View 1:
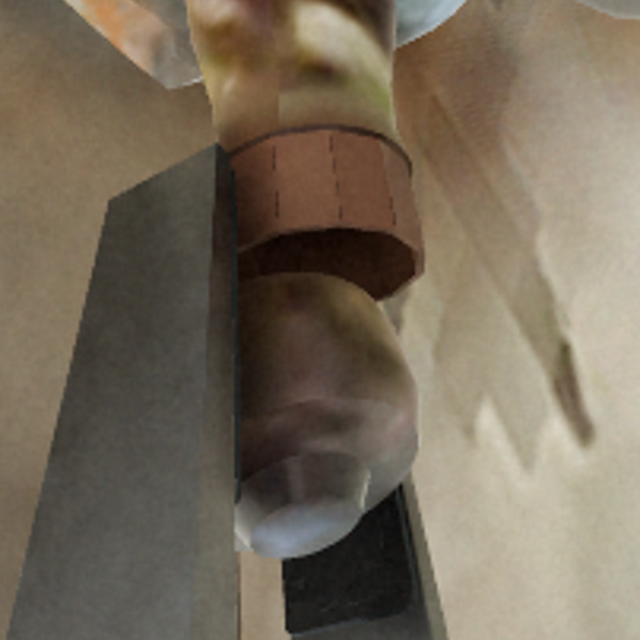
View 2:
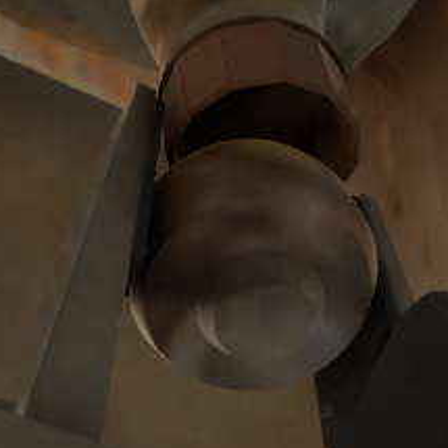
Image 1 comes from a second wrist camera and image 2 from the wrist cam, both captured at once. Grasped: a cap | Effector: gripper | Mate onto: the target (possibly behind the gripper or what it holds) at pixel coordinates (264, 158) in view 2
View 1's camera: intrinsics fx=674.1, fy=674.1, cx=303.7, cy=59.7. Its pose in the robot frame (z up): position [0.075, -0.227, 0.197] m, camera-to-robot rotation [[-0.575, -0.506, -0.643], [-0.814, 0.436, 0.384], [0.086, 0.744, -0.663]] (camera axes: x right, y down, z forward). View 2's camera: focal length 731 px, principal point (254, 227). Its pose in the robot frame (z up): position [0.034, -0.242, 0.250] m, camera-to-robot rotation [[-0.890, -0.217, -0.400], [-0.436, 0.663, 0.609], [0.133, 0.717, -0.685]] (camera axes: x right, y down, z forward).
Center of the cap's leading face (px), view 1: (268, 358)
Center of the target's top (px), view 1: (320, 275)
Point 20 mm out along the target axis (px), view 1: (333, 401)
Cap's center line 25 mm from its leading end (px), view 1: (303, 519)
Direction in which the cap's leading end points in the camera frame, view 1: [-0.24, -0.51, 0.83]
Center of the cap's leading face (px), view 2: (244, 241)
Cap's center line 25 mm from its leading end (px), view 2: (263, 317)
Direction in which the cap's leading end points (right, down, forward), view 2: [-0.13, -0.46, 0.88]
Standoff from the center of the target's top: 1.07 cm
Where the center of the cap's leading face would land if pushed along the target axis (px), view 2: (238, 201)
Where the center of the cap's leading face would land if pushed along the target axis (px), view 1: (265, 296)

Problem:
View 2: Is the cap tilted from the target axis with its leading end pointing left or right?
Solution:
Left

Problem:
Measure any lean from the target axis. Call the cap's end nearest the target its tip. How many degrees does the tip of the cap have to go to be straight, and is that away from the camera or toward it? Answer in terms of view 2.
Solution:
19°, toward the camera

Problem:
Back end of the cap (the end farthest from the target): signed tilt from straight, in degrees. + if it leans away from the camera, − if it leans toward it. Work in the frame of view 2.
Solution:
-19°

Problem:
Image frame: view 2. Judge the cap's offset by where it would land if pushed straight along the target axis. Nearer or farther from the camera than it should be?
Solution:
farther

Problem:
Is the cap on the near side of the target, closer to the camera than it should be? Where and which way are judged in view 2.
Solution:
No

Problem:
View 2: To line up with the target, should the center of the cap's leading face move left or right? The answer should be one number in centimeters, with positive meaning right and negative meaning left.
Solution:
0.66

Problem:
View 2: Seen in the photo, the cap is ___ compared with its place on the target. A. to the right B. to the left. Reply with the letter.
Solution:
B

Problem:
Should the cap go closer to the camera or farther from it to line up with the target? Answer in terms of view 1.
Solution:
Closer
